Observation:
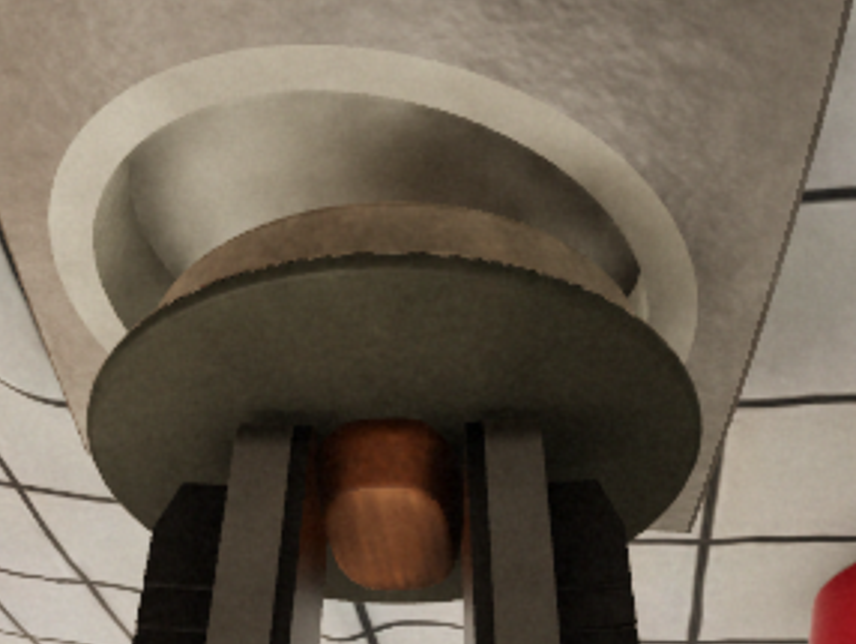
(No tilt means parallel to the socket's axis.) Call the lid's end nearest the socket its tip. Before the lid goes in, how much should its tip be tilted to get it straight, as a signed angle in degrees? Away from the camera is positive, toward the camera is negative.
-2°
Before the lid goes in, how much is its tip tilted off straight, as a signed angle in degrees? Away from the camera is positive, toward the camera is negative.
+2°
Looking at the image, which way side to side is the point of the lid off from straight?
Left
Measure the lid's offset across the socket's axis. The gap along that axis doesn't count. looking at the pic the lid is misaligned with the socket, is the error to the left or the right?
to the right
